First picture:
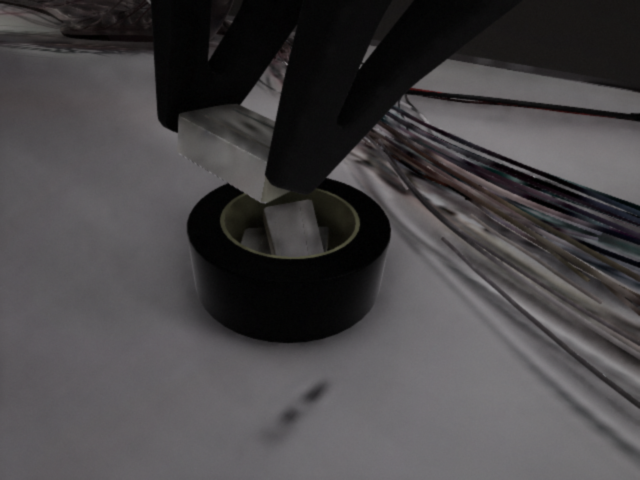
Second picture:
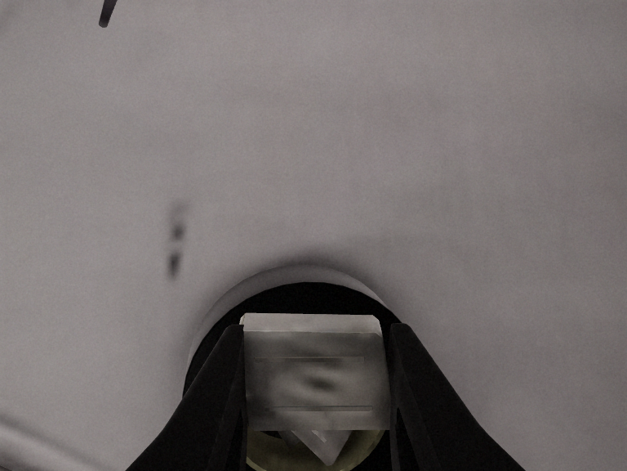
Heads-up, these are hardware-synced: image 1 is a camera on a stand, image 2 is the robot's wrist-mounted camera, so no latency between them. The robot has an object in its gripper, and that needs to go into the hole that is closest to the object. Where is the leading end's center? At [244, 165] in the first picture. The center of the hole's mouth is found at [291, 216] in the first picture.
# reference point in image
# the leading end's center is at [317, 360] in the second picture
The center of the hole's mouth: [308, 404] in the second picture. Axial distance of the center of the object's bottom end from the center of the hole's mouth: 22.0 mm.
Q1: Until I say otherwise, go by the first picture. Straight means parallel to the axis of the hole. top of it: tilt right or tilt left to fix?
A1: left
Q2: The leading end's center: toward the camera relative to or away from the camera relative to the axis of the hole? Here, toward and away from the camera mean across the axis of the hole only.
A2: toward
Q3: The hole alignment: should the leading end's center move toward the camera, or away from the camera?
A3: away
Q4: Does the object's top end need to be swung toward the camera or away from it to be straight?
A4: The top end needs to be swung toward the camera.
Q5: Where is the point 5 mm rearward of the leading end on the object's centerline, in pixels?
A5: [247, 143]
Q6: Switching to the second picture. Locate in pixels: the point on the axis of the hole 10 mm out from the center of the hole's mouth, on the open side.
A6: [313, 422]
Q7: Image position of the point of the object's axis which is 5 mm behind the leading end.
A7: [318, 372]
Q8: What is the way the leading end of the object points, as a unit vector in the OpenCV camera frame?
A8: [-0.01, -0.29, 0.96]
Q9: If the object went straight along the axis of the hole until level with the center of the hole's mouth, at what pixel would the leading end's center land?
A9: [304, 328]
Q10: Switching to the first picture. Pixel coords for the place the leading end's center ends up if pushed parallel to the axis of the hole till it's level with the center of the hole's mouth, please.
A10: [248, 246]
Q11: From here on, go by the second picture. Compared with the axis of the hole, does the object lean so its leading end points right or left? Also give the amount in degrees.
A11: right, 9 degrees
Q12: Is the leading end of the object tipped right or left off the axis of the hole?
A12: right
